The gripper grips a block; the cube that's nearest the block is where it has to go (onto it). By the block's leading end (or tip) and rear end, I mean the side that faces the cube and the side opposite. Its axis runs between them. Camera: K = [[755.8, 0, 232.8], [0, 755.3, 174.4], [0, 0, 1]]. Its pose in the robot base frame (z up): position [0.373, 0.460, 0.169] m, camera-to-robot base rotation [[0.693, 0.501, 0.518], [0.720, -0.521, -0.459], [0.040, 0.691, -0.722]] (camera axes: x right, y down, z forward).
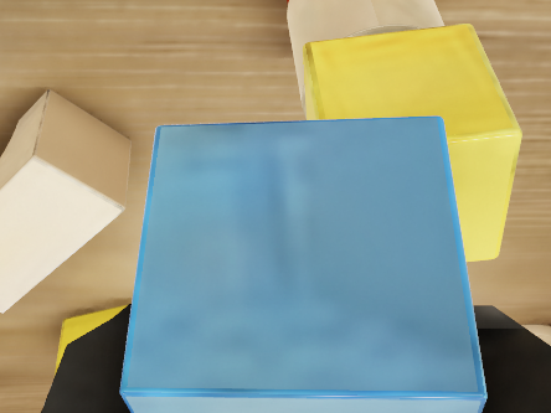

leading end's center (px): [307, 270]
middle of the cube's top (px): [417, 211]
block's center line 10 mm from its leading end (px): [307, 338]
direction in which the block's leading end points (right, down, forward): [0.06, -0.79, 0.62]
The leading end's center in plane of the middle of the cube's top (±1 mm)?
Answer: no
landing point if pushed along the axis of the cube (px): [295, 186]
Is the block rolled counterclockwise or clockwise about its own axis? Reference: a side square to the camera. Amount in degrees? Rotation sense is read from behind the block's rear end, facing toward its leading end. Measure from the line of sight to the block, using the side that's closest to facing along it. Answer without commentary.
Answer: 2° counterclockwise
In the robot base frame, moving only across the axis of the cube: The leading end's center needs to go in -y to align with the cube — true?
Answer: no
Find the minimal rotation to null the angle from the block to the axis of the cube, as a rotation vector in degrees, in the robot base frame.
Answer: [-10, -2, 0]
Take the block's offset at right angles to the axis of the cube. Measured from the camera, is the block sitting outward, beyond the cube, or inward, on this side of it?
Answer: Inward
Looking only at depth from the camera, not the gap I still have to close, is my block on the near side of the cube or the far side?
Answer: It's on the near side.
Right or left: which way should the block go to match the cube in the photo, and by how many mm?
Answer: Right, 17.4 mm
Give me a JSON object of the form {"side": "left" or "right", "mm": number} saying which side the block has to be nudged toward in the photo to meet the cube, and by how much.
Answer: {"side": "right", "mm": 17.4}
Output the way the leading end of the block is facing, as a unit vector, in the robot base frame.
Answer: [-0.03, 0.17, -0.99]
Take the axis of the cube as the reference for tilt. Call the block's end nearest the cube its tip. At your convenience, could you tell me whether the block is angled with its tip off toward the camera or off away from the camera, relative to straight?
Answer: Toward
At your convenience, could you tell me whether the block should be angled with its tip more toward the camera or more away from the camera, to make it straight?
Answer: Away
